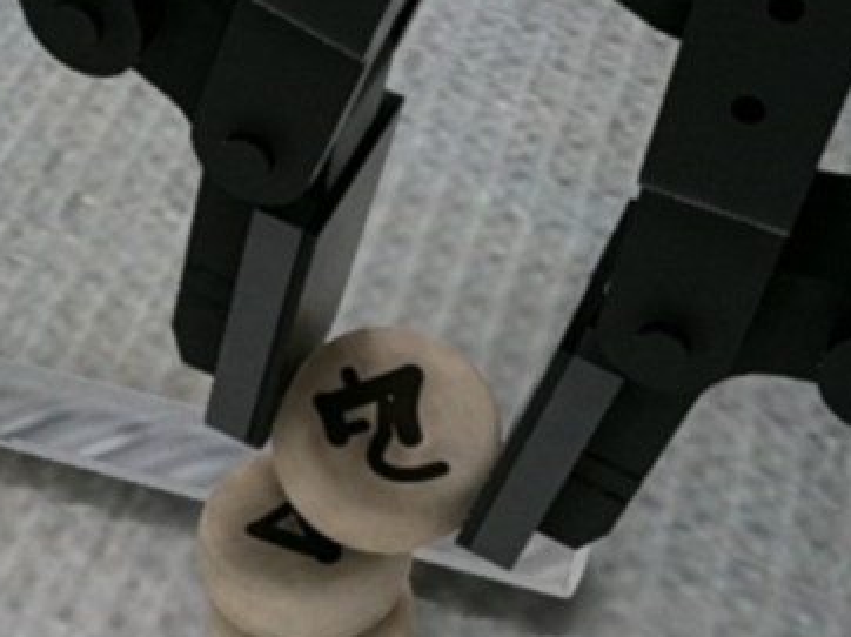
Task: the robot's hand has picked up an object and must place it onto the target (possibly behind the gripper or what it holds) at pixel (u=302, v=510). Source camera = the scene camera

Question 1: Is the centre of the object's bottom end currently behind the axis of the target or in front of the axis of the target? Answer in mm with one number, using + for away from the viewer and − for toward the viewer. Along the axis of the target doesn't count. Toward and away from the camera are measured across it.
1.9
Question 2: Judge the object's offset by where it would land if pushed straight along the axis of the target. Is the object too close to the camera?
No.
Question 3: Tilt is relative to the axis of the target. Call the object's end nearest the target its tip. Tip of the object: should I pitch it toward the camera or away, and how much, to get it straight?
Toward, 20.1°
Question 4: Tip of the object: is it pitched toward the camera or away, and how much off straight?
Away, 20.1°
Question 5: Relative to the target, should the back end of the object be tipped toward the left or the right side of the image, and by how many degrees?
Toward the left side, 9.6 degrees
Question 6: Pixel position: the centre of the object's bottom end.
(377, 461)
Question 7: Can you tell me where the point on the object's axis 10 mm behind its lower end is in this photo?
(393, 421)
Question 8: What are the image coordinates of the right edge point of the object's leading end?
(481, 464)
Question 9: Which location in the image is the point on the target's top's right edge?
(405, 505)
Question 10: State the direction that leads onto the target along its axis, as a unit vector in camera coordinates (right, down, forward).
[0.09, 0.70, 0.71]
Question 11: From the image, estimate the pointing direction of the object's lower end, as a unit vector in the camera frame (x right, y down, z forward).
[-0.07, 0.42, 0.91]
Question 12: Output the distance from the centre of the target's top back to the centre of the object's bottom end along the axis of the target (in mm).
5.5
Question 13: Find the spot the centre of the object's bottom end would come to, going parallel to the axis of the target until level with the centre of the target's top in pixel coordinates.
(378, 495)
